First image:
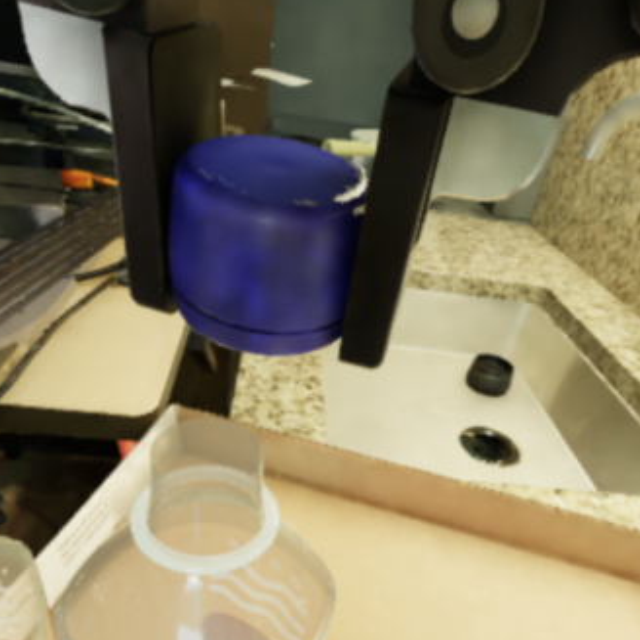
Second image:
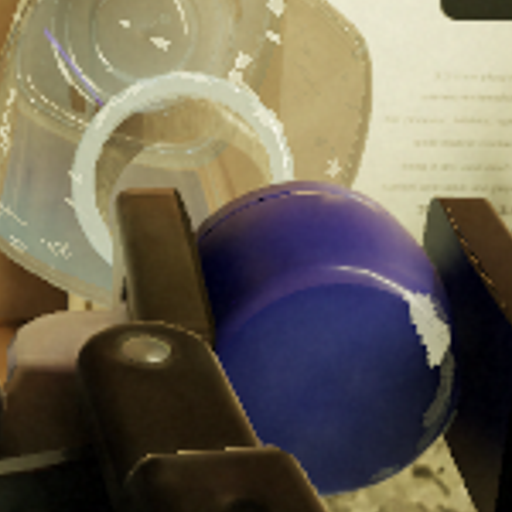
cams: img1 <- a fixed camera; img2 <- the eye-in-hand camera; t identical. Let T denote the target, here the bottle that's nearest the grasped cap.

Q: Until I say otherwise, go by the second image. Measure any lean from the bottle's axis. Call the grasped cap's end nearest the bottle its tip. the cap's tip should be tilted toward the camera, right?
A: no
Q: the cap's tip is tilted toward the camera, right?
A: yes
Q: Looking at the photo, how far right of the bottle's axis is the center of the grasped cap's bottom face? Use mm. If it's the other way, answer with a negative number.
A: 8.9
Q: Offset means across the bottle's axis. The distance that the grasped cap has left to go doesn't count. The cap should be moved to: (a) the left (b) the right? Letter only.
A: a
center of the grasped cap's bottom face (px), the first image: (265, 304)
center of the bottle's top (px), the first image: (208, 450)
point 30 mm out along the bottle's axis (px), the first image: (211, 314)
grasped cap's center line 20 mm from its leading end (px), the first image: (277, 180)
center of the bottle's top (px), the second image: (190, 216)
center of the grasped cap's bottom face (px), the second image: (292, 294)
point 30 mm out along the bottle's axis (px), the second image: (208, 285)
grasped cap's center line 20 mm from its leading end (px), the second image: (327, 382)
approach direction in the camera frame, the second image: [0.02, -0.29, 0.96]
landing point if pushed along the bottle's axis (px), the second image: (259, 215)
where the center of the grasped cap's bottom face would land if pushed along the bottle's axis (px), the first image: (251, 460)
